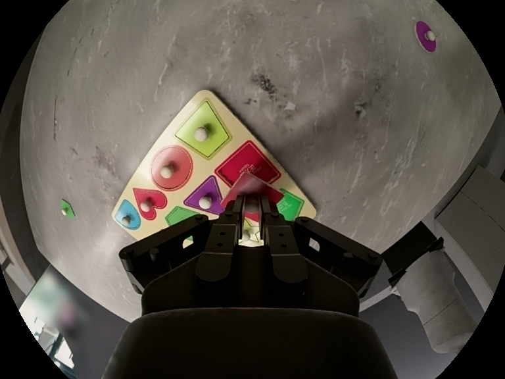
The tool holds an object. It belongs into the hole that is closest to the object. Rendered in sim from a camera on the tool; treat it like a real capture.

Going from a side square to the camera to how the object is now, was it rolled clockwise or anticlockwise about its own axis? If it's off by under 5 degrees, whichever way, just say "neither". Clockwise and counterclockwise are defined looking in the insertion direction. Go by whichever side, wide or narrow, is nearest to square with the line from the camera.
Clockwise
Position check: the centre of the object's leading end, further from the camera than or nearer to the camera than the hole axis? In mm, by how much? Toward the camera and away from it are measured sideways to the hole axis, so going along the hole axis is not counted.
Further, 14 mm
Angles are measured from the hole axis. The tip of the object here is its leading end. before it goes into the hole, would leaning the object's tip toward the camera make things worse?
yes
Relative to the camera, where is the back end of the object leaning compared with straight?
Away from the camera
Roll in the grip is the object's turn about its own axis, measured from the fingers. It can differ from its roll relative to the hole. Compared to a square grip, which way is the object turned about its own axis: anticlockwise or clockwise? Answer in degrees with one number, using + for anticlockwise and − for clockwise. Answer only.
-32
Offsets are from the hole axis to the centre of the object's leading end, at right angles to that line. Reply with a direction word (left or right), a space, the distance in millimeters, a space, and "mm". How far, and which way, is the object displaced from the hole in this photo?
right 5 mm
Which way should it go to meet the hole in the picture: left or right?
Left
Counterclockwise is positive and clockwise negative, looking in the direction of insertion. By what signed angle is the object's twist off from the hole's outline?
+15°
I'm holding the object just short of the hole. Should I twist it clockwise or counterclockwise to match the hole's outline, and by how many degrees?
Clockwise, 15 degrees.
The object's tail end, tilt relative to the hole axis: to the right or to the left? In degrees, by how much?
Right, 1 degree
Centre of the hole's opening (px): [247, 173]
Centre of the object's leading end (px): [251, 198]
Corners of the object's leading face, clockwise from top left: [244, 169], [285, 193], [257, 220], [220, 202]
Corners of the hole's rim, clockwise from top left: [216, 171], [249, 142], [279, 175], [246, 200]
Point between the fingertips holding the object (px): [251, 209]
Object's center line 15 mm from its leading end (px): [251, 209]
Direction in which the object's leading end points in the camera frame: [0.01, -0.61, 0.79]
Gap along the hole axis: 23 mm
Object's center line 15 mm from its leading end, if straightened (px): [251, 207]
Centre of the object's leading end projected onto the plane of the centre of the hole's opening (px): [252, 185]
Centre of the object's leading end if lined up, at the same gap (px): [246, 184]
